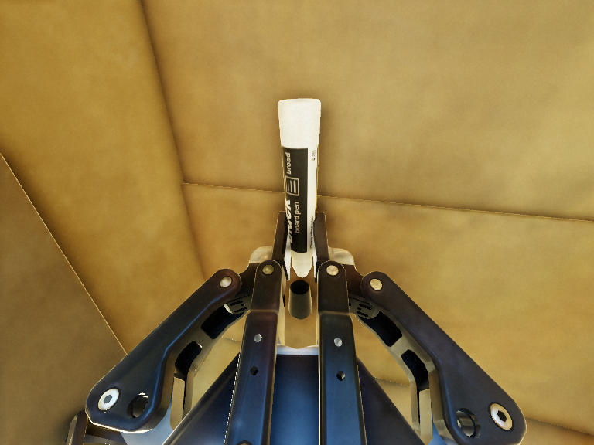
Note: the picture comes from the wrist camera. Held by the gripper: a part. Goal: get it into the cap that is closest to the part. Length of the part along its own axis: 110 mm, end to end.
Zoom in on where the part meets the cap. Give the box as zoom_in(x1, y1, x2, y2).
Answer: zoom_in(230, 210, 340, 320)
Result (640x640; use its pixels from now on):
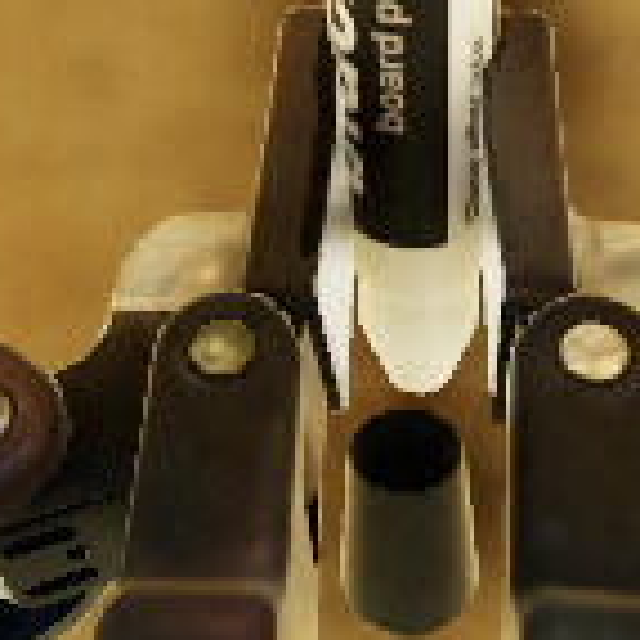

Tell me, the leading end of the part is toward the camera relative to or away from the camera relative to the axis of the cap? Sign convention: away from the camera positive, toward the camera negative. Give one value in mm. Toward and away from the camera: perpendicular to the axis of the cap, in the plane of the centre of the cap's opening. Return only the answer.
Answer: +1

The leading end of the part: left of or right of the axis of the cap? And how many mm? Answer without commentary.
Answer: Right, 2 mm

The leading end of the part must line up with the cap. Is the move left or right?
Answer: Left

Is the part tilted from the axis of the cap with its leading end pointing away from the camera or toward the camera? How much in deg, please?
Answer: Away, 8°

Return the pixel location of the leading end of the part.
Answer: [419, 367]

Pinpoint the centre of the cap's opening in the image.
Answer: [405, 450]

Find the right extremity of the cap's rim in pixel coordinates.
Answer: [461, 449]

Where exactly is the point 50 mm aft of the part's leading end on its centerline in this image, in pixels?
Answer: [414, 37]

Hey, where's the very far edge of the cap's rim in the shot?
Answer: [405, 410]

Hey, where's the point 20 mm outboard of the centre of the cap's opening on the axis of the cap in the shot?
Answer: [402, 328]

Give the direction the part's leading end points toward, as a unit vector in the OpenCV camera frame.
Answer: [0.03, 0.82, 0.58]

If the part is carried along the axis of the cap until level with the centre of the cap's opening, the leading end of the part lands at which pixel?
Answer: [421, 444]

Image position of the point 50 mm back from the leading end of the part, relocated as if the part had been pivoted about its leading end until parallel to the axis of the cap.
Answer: [412, 4]
